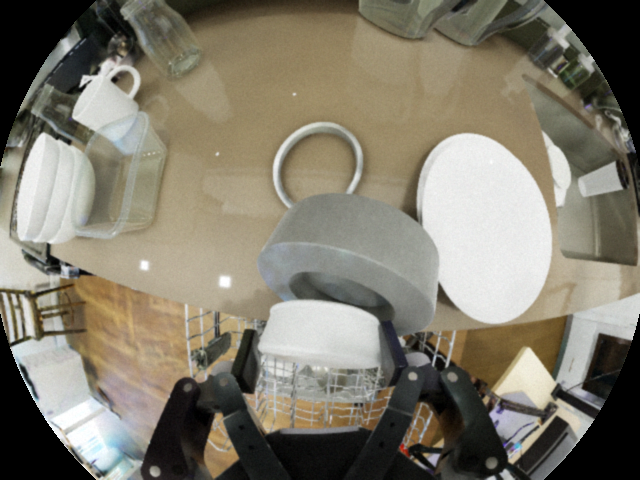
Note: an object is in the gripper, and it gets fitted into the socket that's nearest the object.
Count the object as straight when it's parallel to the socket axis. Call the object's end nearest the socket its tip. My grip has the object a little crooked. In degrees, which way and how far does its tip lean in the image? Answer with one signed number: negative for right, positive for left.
13°
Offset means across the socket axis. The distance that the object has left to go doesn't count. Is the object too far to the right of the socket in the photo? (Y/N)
N
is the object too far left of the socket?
yes
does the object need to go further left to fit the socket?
no
